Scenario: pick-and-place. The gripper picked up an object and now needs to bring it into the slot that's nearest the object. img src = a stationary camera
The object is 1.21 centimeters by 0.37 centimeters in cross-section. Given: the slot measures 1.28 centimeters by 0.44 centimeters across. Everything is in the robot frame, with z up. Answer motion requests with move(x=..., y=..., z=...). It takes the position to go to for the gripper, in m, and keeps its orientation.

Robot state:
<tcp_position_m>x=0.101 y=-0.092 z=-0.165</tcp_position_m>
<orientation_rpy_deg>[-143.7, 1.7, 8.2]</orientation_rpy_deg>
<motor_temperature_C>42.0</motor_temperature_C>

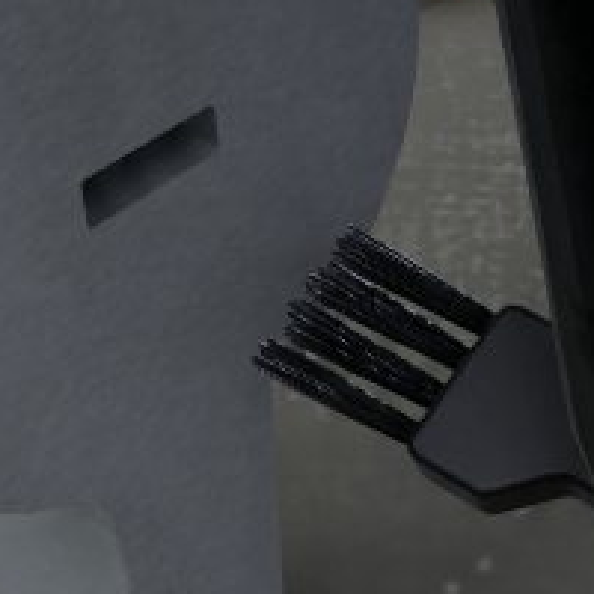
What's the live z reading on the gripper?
-0.165 m
